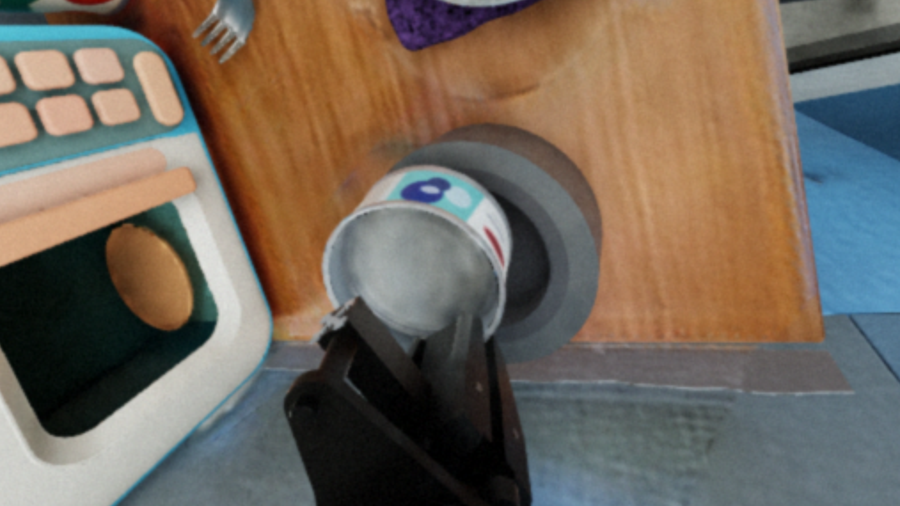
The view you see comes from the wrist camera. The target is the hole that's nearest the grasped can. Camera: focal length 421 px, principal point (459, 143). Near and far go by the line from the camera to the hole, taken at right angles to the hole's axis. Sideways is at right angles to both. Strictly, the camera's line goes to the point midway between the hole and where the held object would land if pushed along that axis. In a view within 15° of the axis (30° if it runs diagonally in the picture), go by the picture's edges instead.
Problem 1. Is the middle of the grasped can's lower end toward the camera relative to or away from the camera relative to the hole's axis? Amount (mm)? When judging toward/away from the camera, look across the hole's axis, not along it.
Toward, 3 mm

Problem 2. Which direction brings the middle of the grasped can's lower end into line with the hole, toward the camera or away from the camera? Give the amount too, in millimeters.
Away, 3 mm

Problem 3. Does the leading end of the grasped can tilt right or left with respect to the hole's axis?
Left

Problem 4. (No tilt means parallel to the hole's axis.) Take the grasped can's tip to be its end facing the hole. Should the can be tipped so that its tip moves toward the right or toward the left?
Its tip should move toward the right.
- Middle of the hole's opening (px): (470, 259)
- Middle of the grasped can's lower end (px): (433, 237)
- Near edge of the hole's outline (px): (514, 204)
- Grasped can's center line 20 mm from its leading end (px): (419, 266)
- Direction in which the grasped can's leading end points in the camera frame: [0.19, -0.33, 0.92]
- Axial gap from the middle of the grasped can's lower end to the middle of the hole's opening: 8 mm
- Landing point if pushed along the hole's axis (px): (440, 229)
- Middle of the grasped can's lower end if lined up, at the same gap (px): (464, 269)
